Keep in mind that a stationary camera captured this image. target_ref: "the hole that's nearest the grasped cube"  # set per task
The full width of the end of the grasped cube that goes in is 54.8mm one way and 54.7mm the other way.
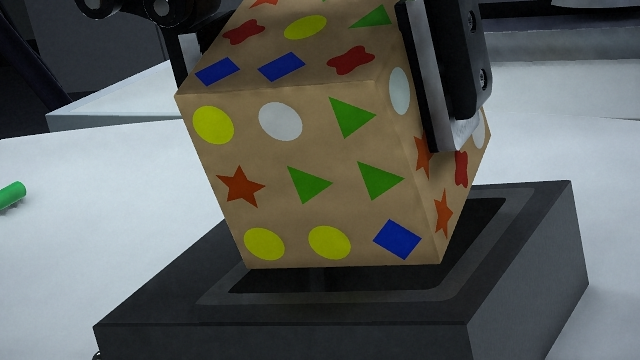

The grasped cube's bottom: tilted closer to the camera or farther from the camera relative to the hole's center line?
Farther

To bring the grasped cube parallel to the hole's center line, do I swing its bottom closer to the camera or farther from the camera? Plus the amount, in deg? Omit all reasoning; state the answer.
Closer, 15°

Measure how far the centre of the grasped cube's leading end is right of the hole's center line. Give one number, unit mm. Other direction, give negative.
2.8

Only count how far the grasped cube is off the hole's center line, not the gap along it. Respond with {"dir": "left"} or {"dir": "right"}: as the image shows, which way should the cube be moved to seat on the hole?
{"dir": "left"}

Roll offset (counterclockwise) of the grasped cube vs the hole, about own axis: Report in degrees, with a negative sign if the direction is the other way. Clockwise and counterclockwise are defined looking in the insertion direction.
1

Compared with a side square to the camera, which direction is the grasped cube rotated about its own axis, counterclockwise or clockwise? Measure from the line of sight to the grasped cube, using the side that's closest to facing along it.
Clockwise

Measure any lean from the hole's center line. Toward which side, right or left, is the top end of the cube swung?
left

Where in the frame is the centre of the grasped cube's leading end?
(373, 203)

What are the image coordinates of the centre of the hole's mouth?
(371, 243)

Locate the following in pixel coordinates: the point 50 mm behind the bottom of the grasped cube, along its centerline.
(312, 43)

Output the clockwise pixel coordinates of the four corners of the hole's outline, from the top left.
(224, 293), (320, 206), (510, 196), (434, 290)

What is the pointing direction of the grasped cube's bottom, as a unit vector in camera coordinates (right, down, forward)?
[0.32, 0.79, 0.53]

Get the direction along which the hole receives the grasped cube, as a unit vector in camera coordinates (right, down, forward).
[0.22, 0.93, 0.30]

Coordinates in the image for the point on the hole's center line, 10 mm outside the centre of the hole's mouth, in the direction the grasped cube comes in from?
(363, 209)

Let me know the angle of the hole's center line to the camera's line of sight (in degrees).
69°

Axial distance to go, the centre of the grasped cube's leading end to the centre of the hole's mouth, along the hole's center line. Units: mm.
10.7 mm

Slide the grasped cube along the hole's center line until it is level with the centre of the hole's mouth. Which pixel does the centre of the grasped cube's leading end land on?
(381, 240)

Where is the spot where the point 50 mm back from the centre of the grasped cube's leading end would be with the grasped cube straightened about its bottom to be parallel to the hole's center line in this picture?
(332, 20)
